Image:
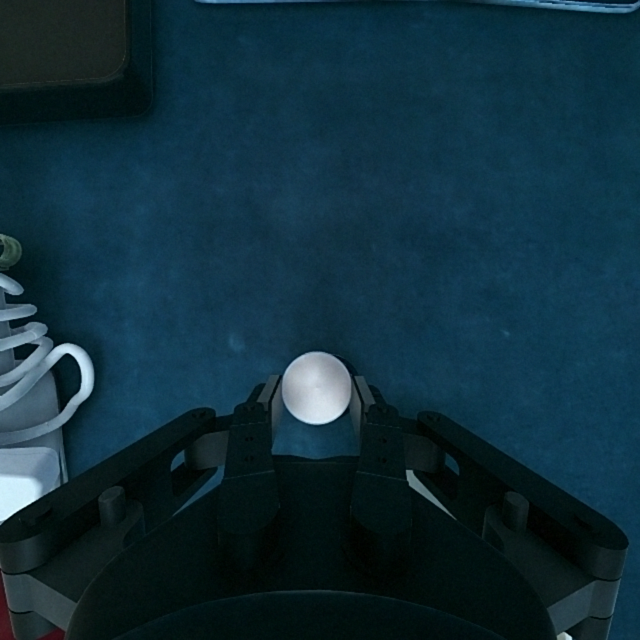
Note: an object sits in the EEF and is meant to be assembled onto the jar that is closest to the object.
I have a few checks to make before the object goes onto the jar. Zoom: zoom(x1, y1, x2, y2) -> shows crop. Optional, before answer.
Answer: zoom(260, 310, 400, 450)
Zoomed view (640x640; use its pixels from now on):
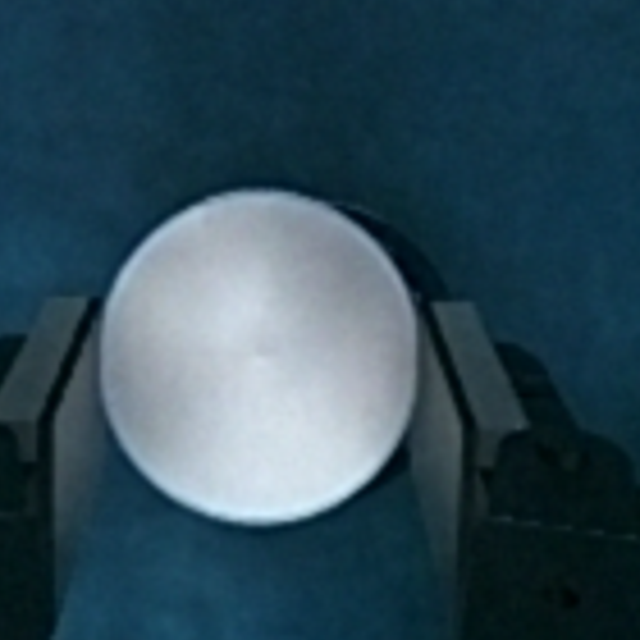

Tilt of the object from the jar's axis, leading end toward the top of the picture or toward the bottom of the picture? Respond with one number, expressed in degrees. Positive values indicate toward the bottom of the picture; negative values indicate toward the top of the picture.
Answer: 1

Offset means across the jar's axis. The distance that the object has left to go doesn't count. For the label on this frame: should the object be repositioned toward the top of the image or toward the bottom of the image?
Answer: Bottom

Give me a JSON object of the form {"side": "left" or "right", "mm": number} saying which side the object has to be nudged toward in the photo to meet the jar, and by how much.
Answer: {"side": "right", "mm": 8}

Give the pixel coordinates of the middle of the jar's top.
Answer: (320, 364)

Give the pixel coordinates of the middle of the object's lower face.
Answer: (260, 342)

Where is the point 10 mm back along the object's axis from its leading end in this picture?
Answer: (259, 354)

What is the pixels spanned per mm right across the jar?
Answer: 7.4

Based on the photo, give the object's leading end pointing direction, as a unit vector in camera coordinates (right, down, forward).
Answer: [-0.01, 0.09, 1.00]

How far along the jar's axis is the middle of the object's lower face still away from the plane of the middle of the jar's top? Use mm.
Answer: Hard to tell from nearly end-on: roughly 0 to 6 mm. A side view would settle it.

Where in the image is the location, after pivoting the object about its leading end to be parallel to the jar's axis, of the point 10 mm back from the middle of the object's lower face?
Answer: (258, 354)

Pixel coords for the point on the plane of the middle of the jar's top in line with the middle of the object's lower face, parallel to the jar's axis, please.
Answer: (260, 338)
